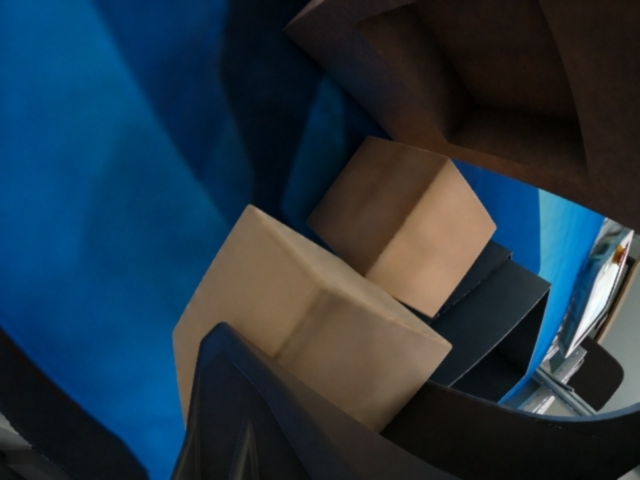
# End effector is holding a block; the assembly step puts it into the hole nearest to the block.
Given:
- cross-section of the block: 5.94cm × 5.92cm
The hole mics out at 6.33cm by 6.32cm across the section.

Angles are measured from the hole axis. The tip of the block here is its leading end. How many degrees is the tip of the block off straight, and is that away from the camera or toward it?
2°, away from the camera
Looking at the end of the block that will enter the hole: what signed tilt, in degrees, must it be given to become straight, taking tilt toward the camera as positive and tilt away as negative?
2°
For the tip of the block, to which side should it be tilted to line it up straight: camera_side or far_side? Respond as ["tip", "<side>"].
["tip", "camera_side"]
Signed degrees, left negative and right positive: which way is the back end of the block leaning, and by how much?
+4°
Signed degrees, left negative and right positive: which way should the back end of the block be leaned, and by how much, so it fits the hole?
-4°
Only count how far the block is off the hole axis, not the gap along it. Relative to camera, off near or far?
Far
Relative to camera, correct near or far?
Near
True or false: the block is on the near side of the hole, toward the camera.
False
